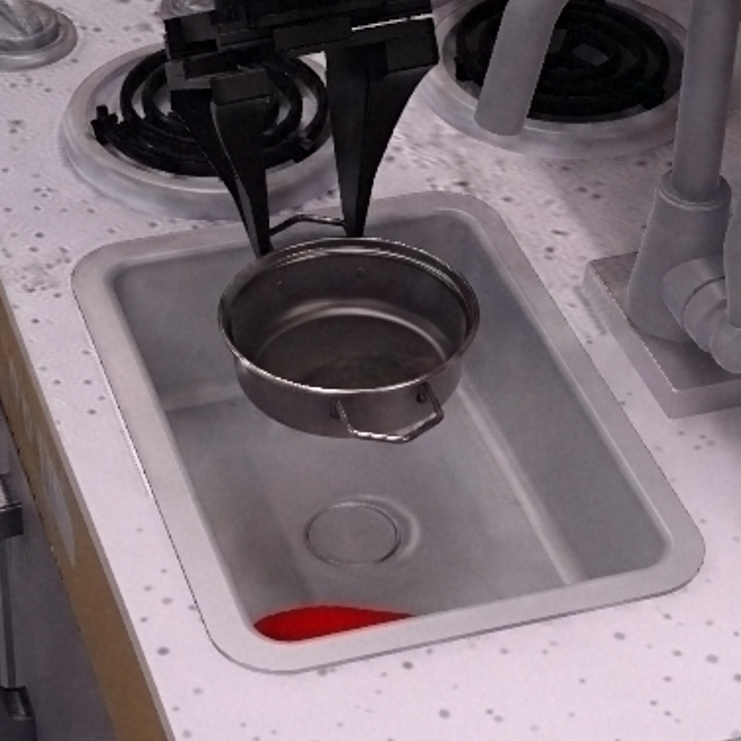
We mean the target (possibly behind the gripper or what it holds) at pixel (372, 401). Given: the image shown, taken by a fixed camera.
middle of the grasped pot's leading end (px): (349, 373)
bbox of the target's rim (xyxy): [100, 202, 684, 650]
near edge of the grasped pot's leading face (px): (347, 441)
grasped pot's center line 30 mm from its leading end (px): (348, 312)
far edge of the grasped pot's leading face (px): (351, 310)
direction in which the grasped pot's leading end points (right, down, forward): [-0.01, 0.79, 0.62]
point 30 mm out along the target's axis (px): (374, 340)
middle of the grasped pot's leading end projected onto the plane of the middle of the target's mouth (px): (349, 382)

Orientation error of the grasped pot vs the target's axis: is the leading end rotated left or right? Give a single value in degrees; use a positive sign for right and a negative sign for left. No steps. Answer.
1

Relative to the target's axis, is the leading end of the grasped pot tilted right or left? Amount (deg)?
right, 1 degree

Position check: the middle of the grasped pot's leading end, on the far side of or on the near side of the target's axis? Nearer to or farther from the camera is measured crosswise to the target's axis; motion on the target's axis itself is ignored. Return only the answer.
far side
